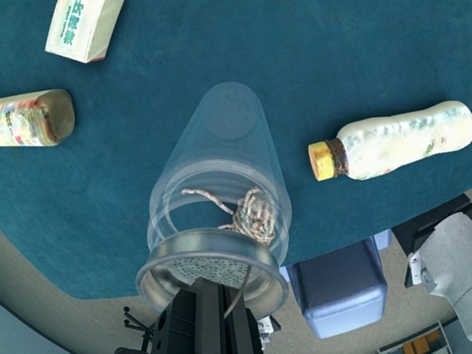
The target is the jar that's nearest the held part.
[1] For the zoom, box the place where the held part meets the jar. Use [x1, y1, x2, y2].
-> [70, 114, 310, 354]
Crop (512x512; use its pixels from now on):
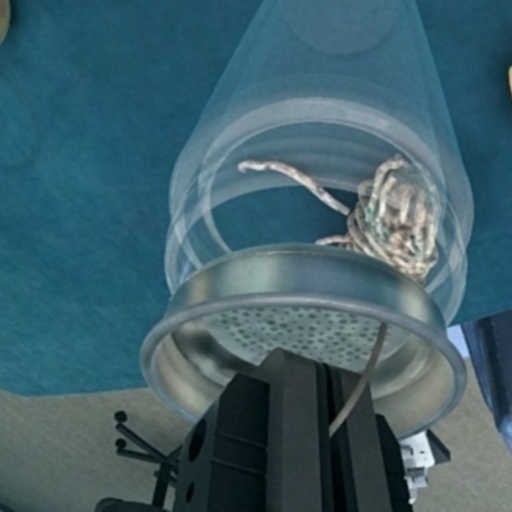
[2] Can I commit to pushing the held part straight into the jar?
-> No. Shift the held part 3 mm farther from the camera. Then push it straight in.
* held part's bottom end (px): [306, 321]
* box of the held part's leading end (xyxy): [184, 235, 429, 380]
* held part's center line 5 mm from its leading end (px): [304, 344]
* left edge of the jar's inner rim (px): [175, 279]
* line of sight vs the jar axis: 50 degrees
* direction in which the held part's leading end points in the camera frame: [-0.01, -0.56, 0.83]
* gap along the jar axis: 8 mm
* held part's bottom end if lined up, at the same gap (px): [309, 331]
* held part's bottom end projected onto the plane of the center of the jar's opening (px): [309, 286]
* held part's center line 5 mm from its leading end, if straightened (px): [304, 344]
